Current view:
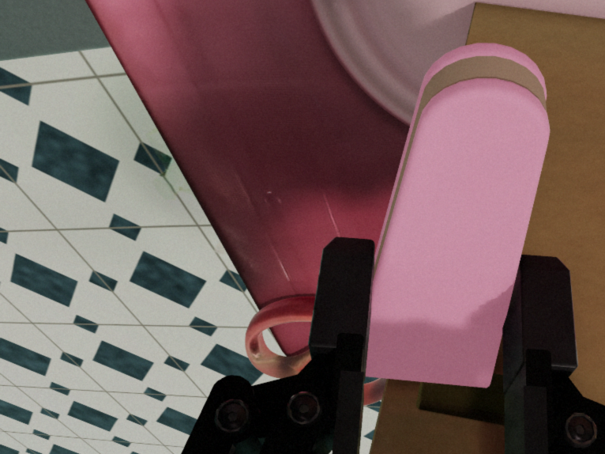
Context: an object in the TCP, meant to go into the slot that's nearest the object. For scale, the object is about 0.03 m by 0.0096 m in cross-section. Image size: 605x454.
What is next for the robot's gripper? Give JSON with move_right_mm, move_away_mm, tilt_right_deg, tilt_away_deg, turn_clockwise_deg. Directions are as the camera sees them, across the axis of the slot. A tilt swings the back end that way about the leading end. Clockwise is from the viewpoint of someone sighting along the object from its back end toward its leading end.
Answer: {"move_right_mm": 16.9, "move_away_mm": -2.1, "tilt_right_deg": -5, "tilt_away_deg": 3, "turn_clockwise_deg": 8}
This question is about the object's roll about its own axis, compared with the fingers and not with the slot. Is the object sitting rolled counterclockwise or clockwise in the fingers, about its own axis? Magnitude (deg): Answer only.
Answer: clockwise, 1 deg
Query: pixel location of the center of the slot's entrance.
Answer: [493, 397]
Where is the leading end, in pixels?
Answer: [419, 363]
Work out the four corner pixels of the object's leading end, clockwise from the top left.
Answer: [352, 336], [488, 350], [488, 390], [348, 376]
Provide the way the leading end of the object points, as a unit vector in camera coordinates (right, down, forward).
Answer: [-0.11, 0.57, 0.81]
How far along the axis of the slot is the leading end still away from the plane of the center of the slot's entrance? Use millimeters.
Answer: 4.9 mm
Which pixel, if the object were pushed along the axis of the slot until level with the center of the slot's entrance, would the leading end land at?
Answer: [418, 374]
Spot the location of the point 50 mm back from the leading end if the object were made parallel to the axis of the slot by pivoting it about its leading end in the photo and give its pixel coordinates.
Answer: [434, 202]
